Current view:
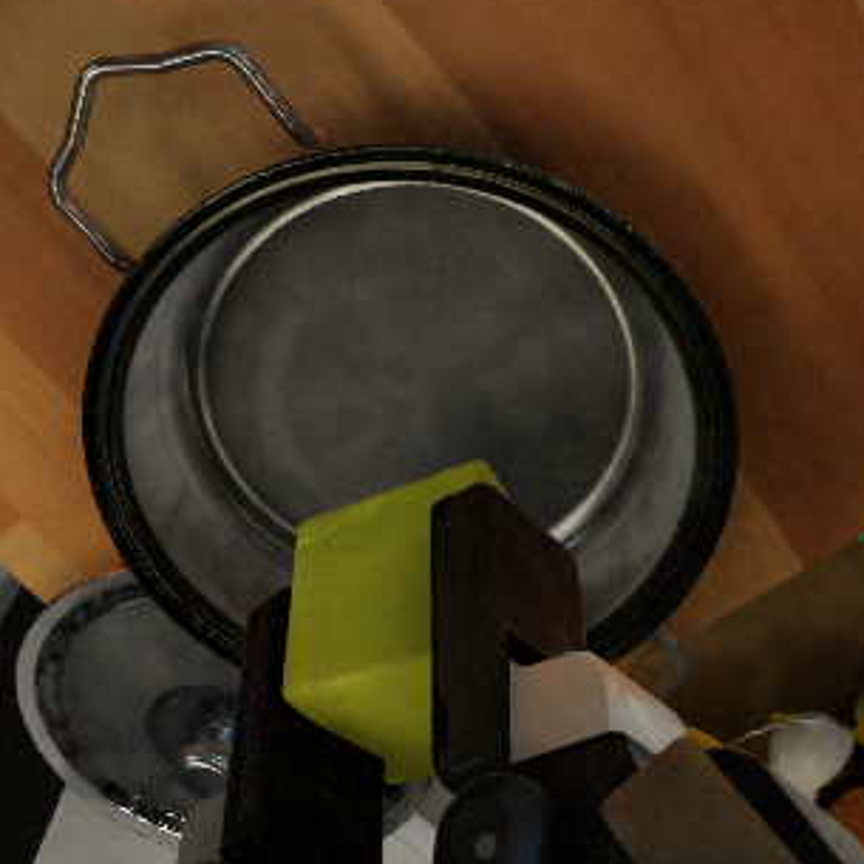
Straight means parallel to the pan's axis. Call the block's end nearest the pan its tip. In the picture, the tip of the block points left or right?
left

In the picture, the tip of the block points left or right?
left

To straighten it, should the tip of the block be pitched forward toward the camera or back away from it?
The tip should be pitched back away from the camera.

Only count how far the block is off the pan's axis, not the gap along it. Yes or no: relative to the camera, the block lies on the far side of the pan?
Yes

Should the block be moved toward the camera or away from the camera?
toward the camera

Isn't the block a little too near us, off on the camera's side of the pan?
No

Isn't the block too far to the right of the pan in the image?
Yes

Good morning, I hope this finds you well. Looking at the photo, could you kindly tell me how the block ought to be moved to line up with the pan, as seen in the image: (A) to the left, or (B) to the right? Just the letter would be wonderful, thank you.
A
